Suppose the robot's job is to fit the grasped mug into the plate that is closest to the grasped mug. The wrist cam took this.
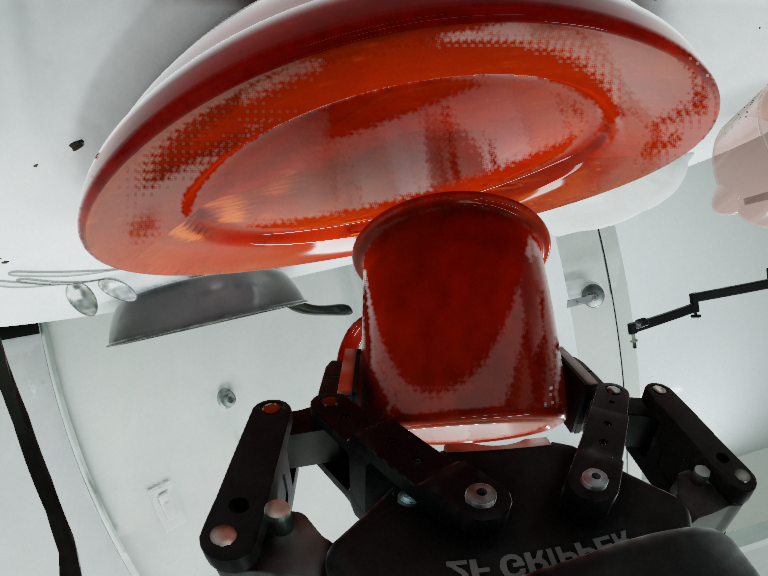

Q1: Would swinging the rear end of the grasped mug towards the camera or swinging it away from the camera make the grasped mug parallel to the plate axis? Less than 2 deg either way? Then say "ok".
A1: Away
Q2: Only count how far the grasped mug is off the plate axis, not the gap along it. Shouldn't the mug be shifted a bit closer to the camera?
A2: Yes
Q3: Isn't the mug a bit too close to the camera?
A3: No
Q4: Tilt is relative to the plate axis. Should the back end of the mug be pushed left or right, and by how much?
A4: Right, 8°
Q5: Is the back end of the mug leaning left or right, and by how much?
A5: Left, 8°
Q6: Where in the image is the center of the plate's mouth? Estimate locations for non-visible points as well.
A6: (391, 209)
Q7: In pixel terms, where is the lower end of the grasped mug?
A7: (452, 256)
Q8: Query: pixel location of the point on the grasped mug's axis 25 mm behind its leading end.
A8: (456, 305)
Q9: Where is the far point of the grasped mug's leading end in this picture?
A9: (451, 301)
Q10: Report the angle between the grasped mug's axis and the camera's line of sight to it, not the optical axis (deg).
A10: 57
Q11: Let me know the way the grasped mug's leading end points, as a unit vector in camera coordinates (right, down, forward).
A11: [0.01, -0.88, 0.48]
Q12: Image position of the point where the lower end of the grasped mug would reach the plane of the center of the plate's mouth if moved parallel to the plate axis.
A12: (439, 204)
